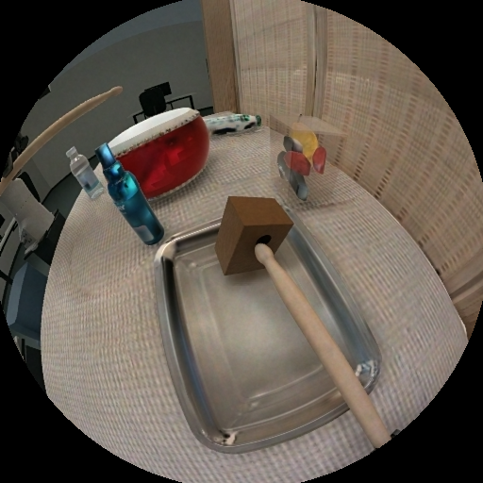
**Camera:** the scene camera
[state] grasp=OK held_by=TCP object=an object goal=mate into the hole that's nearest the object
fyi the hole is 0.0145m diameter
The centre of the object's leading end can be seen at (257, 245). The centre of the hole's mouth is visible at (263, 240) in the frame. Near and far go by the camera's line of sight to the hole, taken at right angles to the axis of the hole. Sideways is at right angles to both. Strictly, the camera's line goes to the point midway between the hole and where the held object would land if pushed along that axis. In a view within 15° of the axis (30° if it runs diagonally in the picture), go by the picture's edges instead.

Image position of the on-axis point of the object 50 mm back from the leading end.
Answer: (291, 294)

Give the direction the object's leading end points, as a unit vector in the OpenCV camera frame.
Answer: [-0.44, -0.71, 0.54]

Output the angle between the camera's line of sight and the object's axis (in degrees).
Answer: 61°

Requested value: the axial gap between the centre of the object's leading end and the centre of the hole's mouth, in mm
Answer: 1.7 mm

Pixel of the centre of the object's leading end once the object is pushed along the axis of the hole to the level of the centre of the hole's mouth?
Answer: (257, 243)

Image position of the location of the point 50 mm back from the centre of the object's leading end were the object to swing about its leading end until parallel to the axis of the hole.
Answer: (285, 297)

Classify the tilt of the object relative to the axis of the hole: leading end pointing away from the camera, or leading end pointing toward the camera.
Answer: Toward

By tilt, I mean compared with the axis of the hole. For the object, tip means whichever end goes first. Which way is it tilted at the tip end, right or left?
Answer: left

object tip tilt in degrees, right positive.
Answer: -5

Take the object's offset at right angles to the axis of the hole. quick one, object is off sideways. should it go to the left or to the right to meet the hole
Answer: to the right
